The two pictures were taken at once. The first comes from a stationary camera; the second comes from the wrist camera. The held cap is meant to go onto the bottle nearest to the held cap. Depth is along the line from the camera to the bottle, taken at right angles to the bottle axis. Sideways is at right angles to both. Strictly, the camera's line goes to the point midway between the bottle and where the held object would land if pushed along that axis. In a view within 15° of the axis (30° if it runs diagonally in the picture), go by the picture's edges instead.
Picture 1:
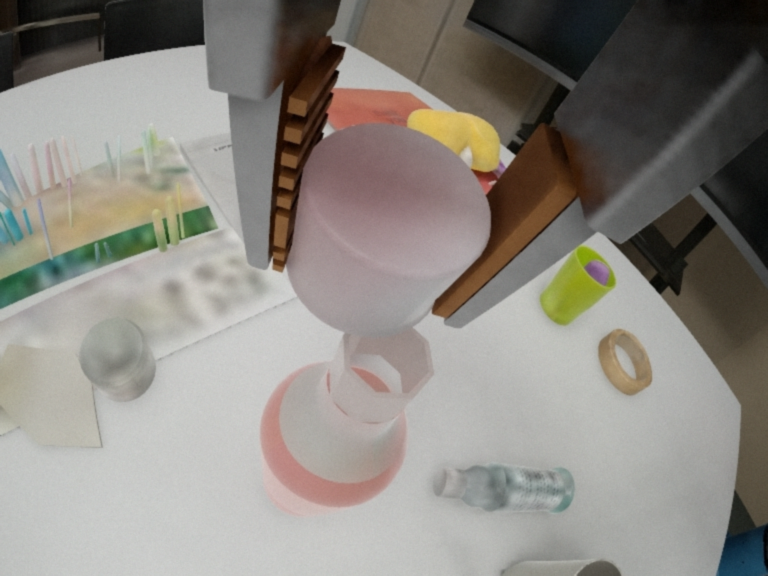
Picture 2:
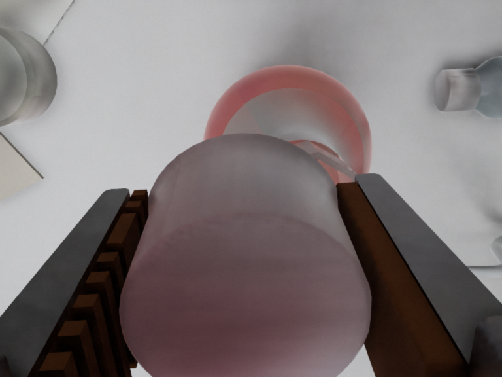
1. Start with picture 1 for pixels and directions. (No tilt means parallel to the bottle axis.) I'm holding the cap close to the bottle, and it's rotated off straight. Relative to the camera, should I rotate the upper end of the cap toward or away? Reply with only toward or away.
away

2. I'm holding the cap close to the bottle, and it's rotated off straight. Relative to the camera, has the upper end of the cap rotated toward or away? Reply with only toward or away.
toward

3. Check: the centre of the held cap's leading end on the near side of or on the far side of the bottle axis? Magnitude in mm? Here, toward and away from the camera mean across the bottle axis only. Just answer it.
1 mm to the far side

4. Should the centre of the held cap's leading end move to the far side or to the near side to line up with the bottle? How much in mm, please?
1 mm to the near side

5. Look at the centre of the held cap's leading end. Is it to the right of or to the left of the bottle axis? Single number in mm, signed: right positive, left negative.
-14

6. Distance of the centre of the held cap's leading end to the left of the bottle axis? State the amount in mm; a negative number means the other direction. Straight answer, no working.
14
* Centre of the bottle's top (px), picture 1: (389, 354)
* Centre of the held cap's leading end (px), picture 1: (367, 259)
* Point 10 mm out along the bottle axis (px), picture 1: (403, 333)
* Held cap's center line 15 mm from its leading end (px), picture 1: (390, 214)
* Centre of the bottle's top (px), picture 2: (309, 207)
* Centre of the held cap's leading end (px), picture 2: (244, 227)
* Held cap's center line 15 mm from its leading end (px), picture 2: (245, 286)
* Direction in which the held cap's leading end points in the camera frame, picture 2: [-0.02, -0.44, 0.90]
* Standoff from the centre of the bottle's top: 25 mm
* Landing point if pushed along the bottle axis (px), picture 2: (246, 191)
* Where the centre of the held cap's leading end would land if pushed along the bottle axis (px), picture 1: (340, 325)
